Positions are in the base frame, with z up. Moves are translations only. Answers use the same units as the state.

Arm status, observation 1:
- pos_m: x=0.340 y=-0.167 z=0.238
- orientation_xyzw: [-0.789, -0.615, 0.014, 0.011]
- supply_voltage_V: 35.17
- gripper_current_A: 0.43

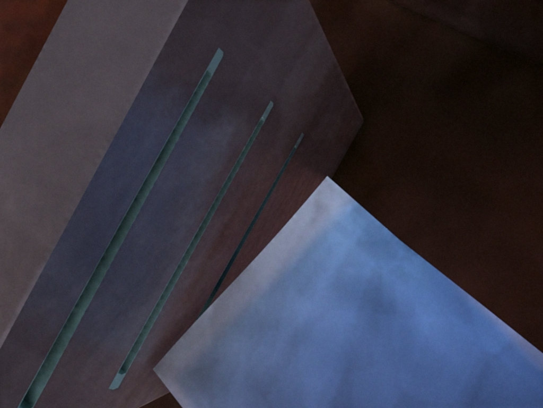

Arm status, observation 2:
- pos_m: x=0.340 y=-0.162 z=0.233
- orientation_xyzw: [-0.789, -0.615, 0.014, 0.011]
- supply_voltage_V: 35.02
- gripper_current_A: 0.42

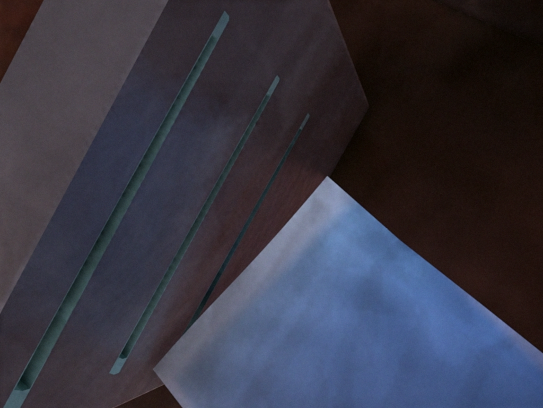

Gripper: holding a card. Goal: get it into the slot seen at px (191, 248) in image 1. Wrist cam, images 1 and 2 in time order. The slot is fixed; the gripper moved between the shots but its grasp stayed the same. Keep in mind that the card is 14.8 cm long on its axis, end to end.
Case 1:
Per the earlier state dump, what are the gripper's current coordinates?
x=0.340 y=-0.162 z=0.233
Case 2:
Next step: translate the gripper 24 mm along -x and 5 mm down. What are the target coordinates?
x=0.316 y=-0.162 z=0.228
